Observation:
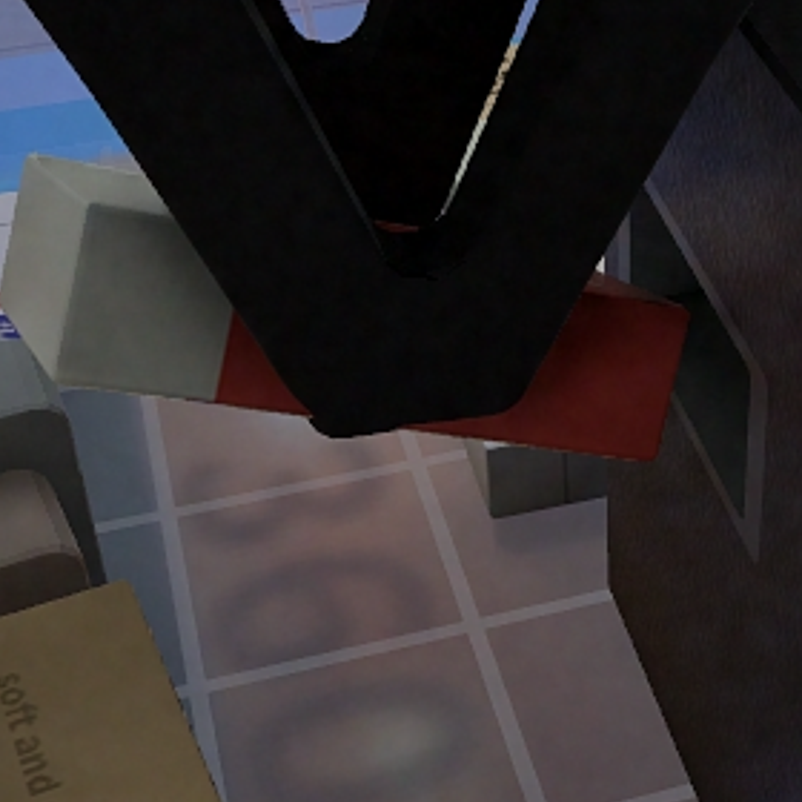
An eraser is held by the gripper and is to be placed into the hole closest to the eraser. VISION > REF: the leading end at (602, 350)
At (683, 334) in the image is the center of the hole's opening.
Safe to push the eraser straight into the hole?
Not yet. Swing the eraser's rear end 17.9 degrees down in the image and 15.2 degrees farther from the camera, pivoting on its leading end. Roll it 24.4 degrees clockwise, as seen from its rear end. Then guide it straight in.

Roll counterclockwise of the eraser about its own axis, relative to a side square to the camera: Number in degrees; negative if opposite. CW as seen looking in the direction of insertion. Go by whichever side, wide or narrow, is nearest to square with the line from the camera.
-7.9

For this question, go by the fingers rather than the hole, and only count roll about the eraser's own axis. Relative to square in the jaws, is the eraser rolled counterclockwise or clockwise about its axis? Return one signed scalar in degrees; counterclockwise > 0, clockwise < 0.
22.4
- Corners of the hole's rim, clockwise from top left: (629, 159), (751, 372), (743, 524), (629, 303)
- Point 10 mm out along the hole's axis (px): (565, 356)
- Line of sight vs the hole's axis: 74.9 degrees
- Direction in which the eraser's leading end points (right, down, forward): [0.86, 0.15, 0.48]
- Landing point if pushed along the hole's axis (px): (684, 334)
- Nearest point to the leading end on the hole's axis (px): (601, 349)
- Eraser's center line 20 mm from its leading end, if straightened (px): (354, 397)
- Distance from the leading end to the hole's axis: 0.3 mm
